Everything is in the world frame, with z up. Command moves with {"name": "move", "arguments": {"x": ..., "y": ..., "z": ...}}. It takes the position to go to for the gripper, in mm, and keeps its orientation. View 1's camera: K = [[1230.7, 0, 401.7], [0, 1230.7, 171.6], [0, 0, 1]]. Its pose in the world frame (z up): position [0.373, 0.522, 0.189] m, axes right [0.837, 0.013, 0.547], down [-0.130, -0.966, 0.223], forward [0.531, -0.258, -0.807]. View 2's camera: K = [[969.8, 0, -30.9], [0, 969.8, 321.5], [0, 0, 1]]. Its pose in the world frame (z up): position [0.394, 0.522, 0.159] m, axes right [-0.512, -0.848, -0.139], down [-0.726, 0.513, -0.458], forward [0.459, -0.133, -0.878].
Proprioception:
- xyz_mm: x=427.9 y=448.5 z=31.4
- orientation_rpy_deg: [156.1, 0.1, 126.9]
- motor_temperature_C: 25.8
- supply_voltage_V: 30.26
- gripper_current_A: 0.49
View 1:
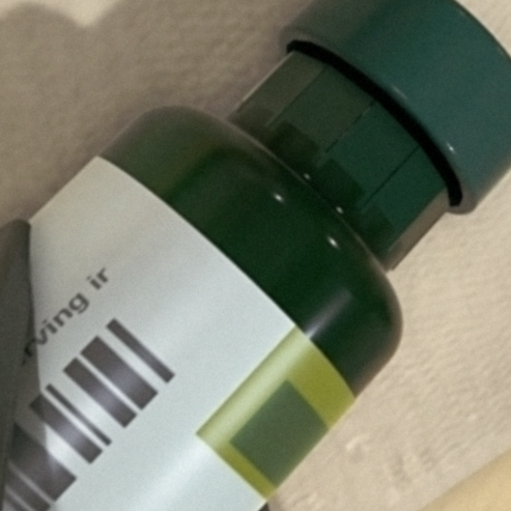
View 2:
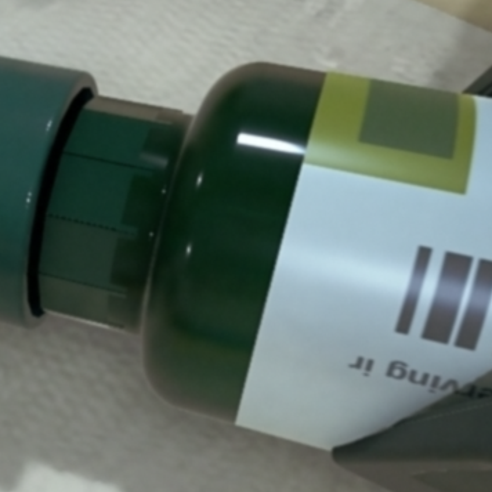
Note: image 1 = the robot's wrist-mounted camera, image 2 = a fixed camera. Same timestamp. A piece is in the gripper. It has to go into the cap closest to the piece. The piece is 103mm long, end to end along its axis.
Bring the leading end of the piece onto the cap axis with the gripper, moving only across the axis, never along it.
{"name": "move", "arguments": {"x": 427.2, "y": 449.4, "z": 33.3}}
